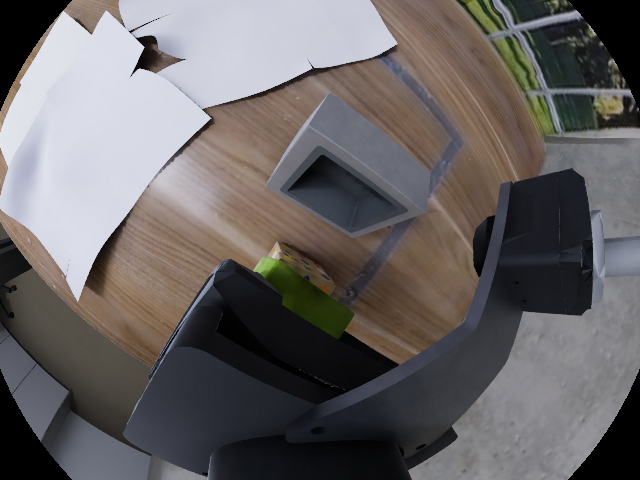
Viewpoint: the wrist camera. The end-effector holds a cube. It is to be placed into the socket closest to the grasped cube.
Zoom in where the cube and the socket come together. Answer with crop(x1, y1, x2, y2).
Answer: crop(190, 70, 470, 350)
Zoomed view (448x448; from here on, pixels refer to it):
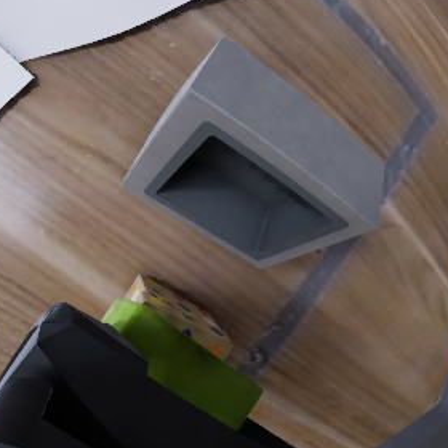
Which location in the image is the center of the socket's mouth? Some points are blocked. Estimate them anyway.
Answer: [238, 205]
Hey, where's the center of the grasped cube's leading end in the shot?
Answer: [184, 339]
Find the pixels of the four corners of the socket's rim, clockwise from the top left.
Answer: [211, 133], [334, 222], [255, 254], [154, 193]
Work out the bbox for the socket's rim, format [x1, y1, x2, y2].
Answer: [154, 133, 334, 254]
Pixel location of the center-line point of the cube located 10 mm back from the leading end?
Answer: [170, 359]
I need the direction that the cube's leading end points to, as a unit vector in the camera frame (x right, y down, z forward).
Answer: [0.55, -0.80, 0.24]
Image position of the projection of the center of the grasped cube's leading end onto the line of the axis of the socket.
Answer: [189, 332]
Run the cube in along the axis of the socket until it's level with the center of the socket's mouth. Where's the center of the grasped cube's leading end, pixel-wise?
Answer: [230, 221]
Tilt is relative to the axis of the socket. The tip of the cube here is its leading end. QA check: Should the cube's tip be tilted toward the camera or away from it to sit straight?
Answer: The tip should be tilted 7.3° away from the camera.
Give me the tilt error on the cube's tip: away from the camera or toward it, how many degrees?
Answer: Toward the camera, 7.3°
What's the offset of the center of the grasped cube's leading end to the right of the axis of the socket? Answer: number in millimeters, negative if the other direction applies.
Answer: -1
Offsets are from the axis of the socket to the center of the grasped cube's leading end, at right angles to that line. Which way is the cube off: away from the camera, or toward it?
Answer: away
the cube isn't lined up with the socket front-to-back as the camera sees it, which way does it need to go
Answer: forward, toward the camera
